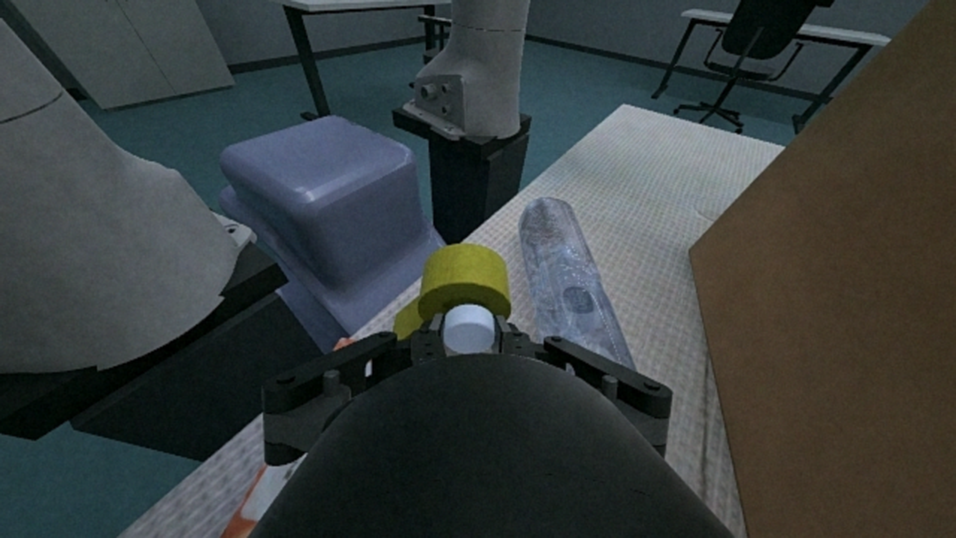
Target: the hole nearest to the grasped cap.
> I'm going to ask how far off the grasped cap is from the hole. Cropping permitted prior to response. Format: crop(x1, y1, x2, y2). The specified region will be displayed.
crop(410, 240, 560, 390)
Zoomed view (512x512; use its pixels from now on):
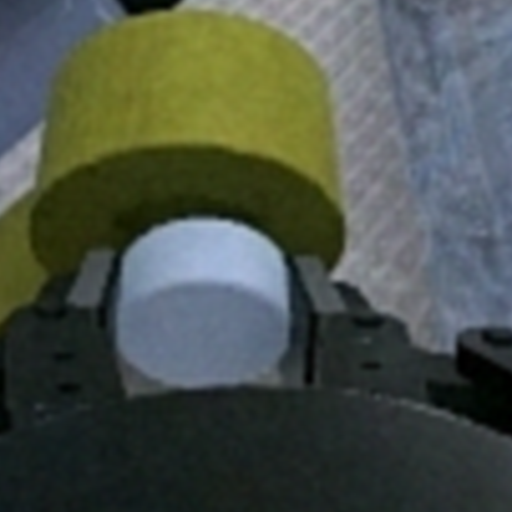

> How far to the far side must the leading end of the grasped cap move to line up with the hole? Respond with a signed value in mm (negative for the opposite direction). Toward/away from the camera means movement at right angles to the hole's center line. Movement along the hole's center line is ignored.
1.7

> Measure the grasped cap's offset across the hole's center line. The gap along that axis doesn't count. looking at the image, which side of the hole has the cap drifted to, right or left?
right

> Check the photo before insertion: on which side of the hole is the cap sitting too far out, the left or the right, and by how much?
The right, 3.0 mm

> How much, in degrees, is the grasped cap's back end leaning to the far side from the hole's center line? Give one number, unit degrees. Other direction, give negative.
-9.0

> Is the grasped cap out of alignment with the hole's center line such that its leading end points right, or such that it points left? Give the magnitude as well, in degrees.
left, 0.4 degrees

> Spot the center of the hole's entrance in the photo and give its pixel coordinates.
(188, 245)

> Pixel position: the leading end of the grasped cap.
(203, 273)

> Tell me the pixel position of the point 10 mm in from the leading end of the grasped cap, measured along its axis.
(203, 316)

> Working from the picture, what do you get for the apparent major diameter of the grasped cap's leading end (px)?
166 px

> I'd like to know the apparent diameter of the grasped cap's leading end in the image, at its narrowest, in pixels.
111 px

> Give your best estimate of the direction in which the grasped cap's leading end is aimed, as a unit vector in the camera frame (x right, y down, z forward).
[-0.02, -0.63, 0.78]

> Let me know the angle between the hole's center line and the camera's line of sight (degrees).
56.7 degrees

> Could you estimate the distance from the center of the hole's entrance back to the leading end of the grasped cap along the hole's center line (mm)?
7.4 mm

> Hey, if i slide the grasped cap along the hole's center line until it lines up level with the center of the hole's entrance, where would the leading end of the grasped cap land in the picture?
(203, 240)

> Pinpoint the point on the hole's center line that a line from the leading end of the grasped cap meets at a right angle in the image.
(187, 278)
